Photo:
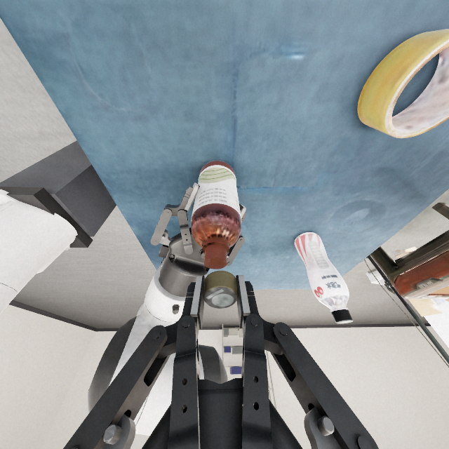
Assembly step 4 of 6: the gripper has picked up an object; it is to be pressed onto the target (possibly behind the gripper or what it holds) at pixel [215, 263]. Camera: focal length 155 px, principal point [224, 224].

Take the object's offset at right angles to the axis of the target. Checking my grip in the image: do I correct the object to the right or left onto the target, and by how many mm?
Left, 5.4 mm

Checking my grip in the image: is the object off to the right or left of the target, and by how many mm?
Right, 5.4 mm

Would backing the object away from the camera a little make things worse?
No

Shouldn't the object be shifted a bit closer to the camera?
No

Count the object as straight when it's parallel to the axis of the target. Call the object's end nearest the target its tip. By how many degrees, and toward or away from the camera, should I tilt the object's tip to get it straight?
18 degrees, toward the camera.

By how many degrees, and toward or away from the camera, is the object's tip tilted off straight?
18 degrees, away from the camera.
